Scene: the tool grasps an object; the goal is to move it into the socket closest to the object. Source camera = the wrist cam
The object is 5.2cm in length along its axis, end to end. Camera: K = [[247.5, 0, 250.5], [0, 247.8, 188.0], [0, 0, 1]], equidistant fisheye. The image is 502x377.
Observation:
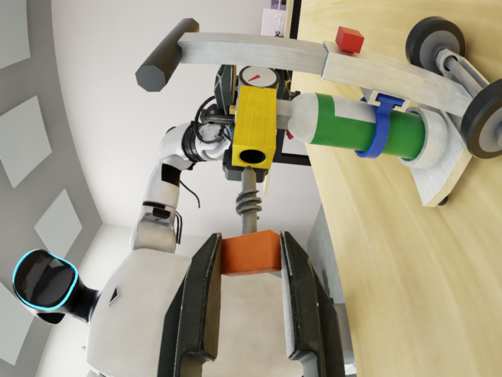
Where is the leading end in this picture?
(248, 166)
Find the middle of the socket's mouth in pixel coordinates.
(252, 157)
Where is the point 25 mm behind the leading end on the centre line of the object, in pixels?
(249, 213)
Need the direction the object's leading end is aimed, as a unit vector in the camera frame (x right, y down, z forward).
[-0.01, -0.87, 0.49]
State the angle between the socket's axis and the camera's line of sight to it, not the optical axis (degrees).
58
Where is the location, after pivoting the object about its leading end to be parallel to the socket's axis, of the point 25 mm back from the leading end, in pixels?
(245, 214)
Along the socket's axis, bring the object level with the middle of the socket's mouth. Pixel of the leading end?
(249, 161)
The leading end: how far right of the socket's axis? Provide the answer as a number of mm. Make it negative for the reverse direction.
-1.5
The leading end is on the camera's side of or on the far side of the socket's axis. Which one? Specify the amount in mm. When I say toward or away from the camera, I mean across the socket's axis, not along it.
3.8 mm to the far side
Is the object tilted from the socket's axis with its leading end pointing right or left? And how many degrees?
4 degrees left
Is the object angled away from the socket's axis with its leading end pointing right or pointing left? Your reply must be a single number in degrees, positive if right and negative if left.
-4
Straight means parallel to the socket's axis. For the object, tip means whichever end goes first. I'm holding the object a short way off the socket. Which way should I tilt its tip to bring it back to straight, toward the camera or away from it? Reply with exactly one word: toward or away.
toward
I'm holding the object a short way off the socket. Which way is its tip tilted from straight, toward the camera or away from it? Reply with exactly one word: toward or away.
away
